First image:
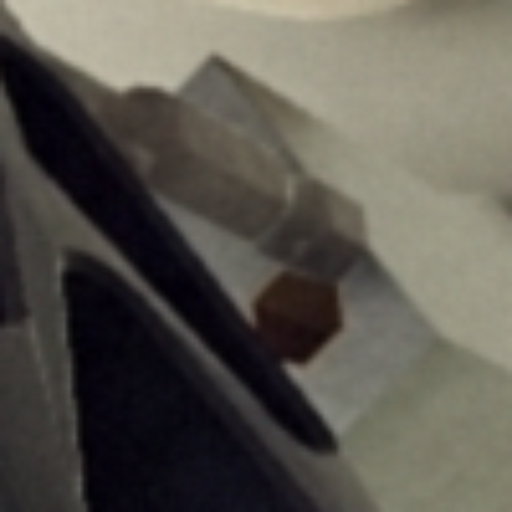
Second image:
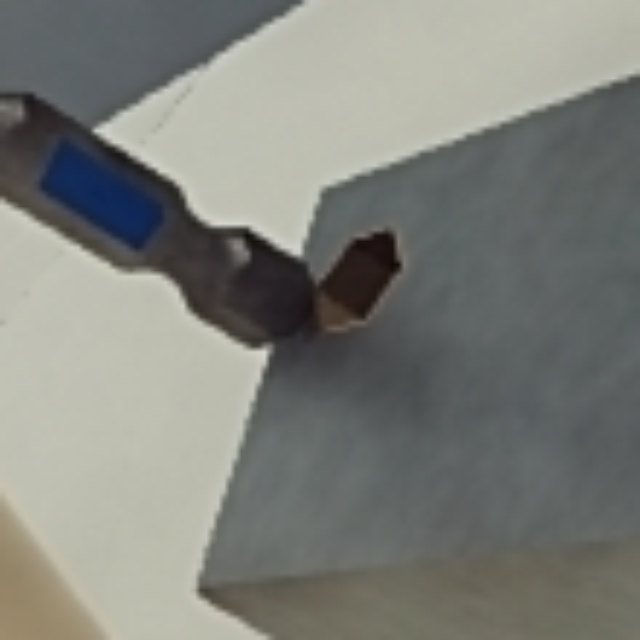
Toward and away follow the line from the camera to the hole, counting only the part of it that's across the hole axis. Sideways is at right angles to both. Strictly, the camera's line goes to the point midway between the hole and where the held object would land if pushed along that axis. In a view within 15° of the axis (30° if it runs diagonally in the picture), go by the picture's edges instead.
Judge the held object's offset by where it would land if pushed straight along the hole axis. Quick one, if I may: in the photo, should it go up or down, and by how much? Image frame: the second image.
Up, 4 mm
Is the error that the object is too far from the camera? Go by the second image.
Yes
